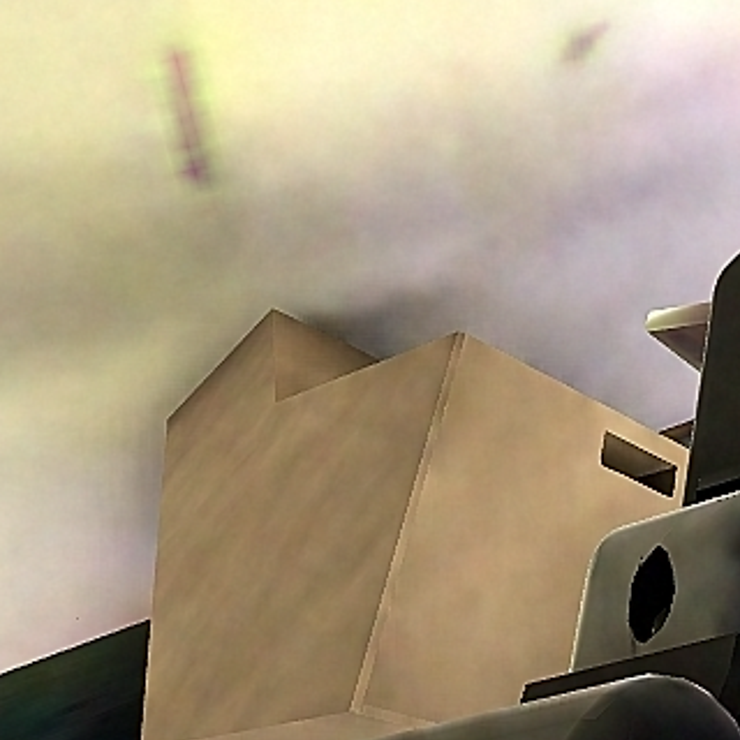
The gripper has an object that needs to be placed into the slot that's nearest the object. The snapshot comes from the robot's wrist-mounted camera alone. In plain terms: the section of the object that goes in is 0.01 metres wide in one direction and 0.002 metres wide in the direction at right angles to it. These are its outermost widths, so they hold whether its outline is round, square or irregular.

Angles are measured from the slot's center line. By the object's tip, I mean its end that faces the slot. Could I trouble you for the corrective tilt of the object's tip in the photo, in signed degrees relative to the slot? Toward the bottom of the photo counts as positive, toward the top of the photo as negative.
+7.9°
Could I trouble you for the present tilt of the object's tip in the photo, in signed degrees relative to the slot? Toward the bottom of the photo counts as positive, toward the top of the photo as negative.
-7.9°
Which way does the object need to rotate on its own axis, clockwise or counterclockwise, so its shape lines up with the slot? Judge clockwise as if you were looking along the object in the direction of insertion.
counterclockwise
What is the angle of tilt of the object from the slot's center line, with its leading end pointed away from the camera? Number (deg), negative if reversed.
+2.8
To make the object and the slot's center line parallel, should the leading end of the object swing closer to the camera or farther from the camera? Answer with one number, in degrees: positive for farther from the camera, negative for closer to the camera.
-2.8
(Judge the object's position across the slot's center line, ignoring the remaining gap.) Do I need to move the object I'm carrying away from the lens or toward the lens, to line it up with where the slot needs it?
I need to move it away from the lens.
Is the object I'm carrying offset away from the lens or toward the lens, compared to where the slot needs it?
It's offset toward the lens.
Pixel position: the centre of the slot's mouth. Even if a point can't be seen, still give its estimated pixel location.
[639, 465]
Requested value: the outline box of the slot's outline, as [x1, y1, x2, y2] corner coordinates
[599, 430, 677, 498]
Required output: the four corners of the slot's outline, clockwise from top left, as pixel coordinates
[605, 430], [677, 466], [672, 498], [599, 463]
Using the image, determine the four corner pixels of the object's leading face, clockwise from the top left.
[649, 311], [712, 361], [706, 380], [643, 331]
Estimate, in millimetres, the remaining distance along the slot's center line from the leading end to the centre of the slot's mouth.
16.5 mm
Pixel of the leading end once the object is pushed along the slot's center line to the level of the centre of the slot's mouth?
[560, 386]
